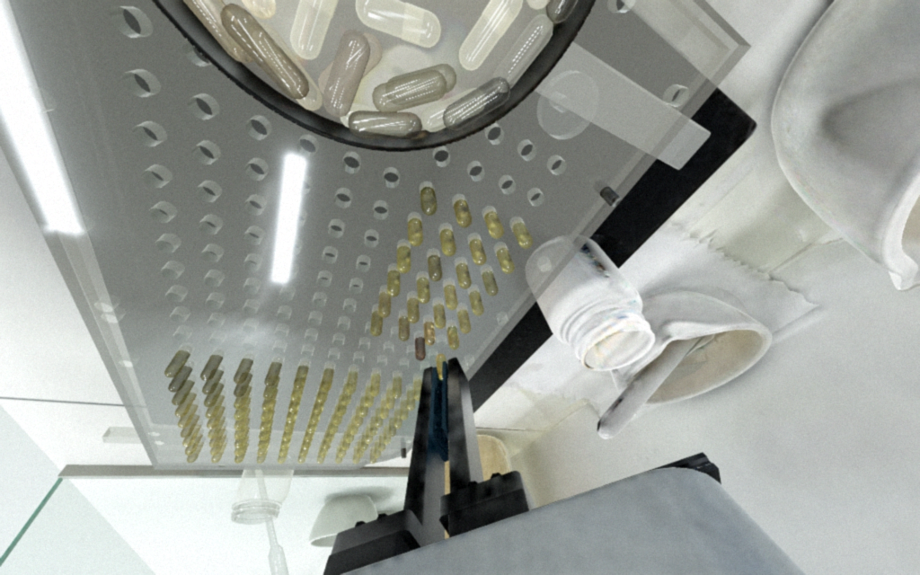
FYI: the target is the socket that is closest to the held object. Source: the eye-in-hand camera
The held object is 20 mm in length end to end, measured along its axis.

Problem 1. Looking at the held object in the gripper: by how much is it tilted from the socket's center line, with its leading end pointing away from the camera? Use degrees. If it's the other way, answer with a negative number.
9

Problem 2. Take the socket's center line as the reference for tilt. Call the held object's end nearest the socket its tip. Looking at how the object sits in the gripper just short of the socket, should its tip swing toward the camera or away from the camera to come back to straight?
Its tip should swing 9° toward the camera.

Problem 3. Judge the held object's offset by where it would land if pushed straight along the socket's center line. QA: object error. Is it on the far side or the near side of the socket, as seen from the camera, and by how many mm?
Far side, 2.4 mm

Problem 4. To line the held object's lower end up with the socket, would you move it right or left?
Right

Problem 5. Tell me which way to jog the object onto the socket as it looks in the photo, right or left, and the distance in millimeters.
Right, 2.0 millimeters
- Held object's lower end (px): [440, 354]
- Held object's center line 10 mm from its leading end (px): [441, 366]
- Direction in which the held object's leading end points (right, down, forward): [-0.15, -0.55, 0.82]
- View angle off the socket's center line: 54 degrees
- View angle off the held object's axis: 46 degrees
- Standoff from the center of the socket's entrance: 6.4 mm
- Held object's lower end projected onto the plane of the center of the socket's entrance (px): [439, 346]
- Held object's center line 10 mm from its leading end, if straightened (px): [441, 368]
